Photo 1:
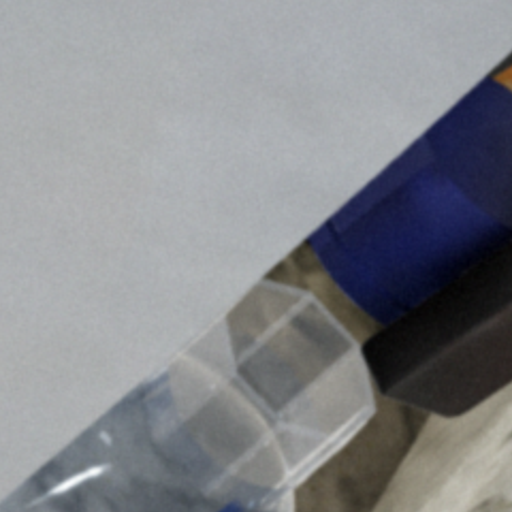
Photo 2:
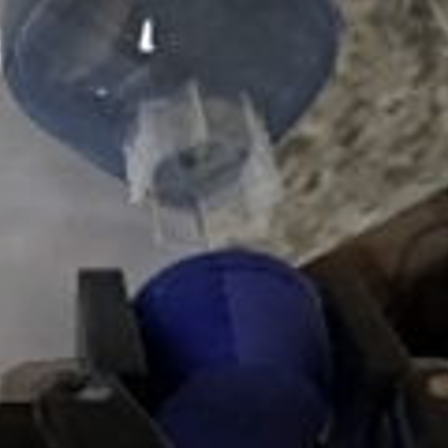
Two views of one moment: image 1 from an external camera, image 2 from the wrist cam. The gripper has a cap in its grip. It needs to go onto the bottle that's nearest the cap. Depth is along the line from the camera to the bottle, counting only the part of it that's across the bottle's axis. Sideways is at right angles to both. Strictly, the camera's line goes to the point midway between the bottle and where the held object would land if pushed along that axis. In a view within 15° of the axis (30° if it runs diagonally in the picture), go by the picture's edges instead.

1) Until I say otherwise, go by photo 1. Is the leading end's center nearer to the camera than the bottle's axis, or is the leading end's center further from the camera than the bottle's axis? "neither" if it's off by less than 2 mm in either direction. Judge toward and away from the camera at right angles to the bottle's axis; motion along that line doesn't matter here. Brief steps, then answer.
Photo 1: leading end at (388, 244), bottle at (297, 360)
Photo 2: leading end at (221, 327), bottle at (209, 197)
Let g be the gap along the axis, d the offset away from photo 1's camera, and s the offset downward in photo 1
s ≈ -3.4 mm
In photo 1 it looks 18.3 mm out along the axis: 0.79 g + 0.62 d = 18.3
In photo 2 it looks 19.9 mm out along the axis: 0.62 g - 0.77 d - 0.16 s = 19.9
Solving: g = 26.3 mm, d = -4.0 mm
Answer: nearer

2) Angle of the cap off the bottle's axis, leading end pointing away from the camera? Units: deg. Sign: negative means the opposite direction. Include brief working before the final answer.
If it were straight, the cap would be seen about 54° from end-on
It's seen about 56° from end-on
Its tail end leans 56 - 54 = 2° further from the camera, so its leading end points nearer to the camera
Answer: -2
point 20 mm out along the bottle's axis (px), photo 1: (389, 279)
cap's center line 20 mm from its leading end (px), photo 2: (239, 421)
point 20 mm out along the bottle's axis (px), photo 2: (226, 274)
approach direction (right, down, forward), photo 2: [-0.01, -0.63, 0.78]
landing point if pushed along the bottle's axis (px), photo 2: (200, 220)
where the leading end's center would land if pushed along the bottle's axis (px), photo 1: (265, 353)
